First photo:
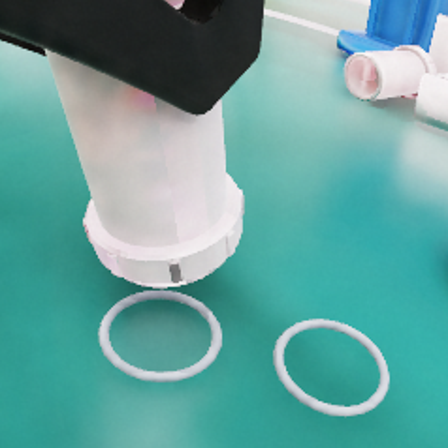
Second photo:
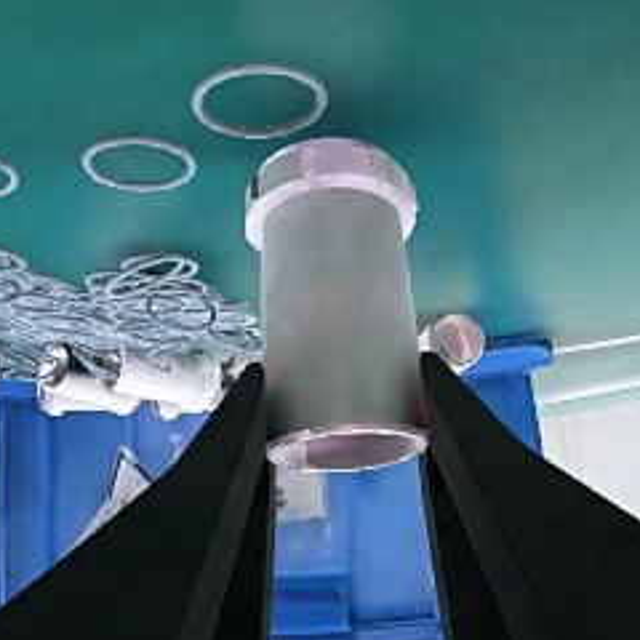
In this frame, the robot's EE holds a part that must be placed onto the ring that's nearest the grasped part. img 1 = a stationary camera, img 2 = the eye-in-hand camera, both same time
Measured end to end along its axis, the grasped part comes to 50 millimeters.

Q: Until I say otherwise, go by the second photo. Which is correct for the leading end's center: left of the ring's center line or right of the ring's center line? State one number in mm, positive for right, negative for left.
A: 11.4

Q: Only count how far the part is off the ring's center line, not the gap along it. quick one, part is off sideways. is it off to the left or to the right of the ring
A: to the right

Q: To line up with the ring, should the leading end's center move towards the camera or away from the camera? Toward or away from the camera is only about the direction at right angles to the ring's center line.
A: towards

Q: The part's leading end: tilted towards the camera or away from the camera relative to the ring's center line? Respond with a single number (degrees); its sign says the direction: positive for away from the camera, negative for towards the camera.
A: 13
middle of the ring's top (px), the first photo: (160, 330)
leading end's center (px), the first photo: (169, 239)
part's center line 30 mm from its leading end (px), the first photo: (145, 113)
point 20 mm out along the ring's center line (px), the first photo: (164, 248)
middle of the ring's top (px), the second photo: (259, 106)
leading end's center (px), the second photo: (327, 182)
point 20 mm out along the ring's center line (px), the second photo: (263, 211)
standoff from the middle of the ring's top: 10.5 mm
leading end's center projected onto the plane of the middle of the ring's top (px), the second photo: (323, 132)
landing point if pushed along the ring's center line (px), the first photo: (167, 278)
